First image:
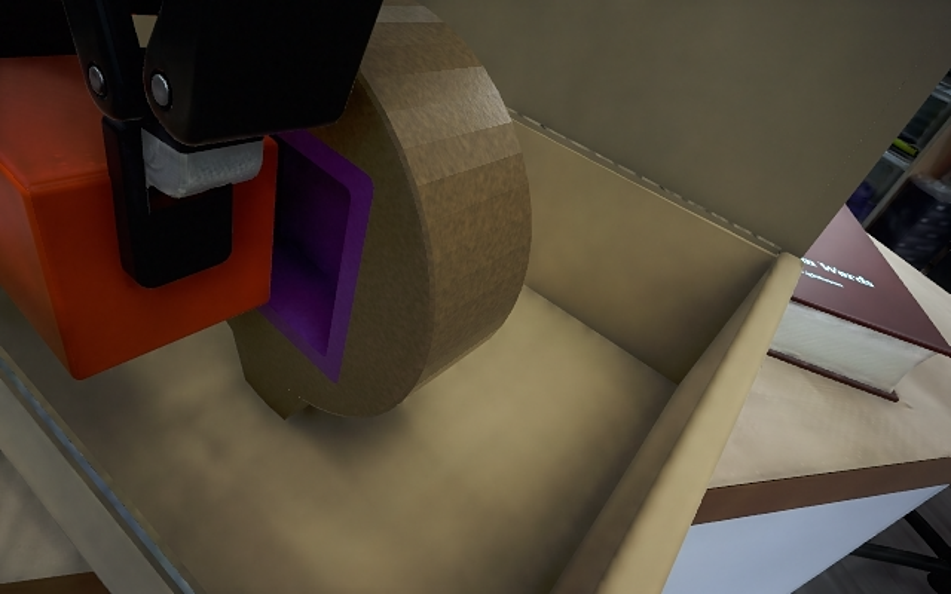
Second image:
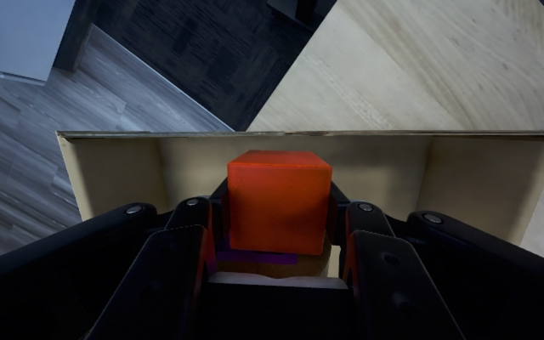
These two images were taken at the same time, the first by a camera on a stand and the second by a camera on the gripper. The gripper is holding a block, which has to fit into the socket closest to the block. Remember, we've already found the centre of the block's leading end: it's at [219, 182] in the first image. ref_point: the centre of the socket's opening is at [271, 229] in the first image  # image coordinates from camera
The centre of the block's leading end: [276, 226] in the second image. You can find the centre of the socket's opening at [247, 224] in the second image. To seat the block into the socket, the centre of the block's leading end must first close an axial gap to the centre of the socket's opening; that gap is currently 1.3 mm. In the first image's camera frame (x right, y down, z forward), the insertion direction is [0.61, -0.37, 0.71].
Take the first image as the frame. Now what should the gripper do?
Move the block 1.6 cm toward the bottom of the picture and 1.5 cm toward the viewer. Then guide it straight in.
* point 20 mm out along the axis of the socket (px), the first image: [199, 252]
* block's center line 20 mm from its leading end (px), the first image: [145, 200]
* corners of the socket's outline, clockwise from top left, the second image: [223, 205], [283, 207], [285, 255], [190, 249]
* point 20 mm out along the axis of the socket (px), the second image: [246, 198]
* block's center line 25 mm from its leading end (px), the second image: [278, 193]
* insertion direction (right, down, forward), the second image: [-0.03, 0.97, 0.25]
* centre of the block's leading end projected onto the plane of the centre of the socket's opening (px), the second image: [276, 227]
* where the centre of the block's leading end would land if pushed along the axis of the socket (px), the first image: [223, 181]
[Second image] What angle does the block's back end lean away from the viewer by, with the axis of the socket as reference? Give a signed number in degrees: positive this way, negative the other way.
+1
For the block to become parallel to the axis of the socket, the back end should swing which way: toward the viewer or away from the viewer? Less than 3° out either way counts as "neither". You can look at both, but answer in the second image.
neither
